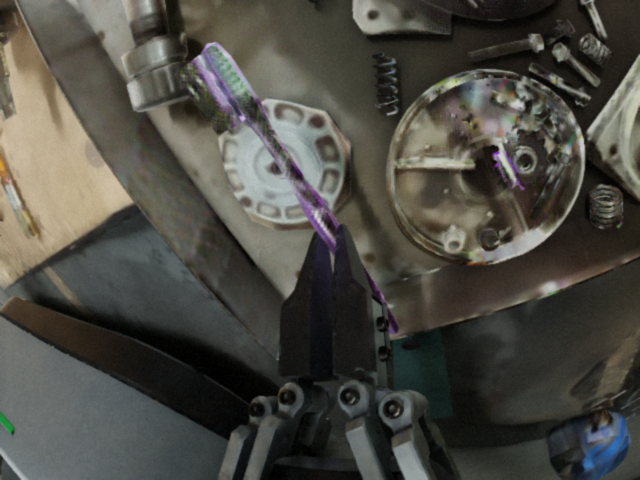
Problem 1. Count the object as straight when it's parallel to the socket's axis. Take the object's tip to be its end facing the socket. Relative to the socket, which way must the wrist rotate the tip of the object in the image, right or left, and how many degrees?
Left, 6.9 degrees
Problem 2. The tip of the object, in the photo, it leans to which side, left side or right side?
right
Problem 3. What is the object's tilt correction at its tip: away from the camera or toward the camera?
The tip needs 6.9° toward the camera.
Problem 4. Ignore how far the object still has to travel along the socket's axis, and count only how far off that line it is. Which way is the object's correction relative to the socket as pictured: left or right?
Right
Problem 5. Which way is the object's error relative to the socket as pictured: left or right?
Left
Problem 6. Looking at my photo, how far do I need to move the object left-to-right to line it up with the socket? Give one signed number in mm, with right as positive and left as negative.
+6 mm
